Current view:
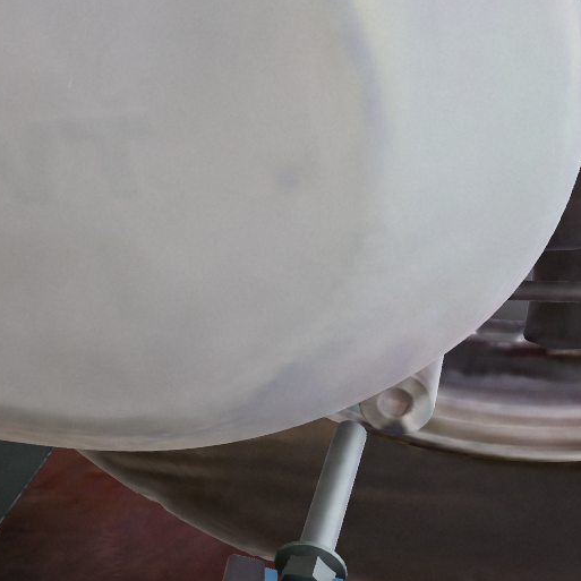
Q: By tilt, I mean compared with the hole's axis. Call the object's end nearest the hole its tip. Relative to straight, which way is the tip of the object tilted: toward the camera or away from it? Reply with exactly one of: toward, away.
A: toward
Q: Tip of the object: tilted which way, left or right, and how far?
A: 2° to the right
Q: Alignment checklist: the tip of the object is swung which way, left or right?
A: right
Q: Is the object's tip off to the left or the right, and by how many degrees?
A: The right, 2°
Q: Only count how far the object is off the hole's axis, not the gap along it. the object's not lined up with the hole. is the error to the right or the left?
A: to the left
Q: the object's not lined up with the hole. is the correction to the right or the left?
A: to the right
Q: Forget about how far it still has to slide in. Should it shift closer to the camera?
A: No
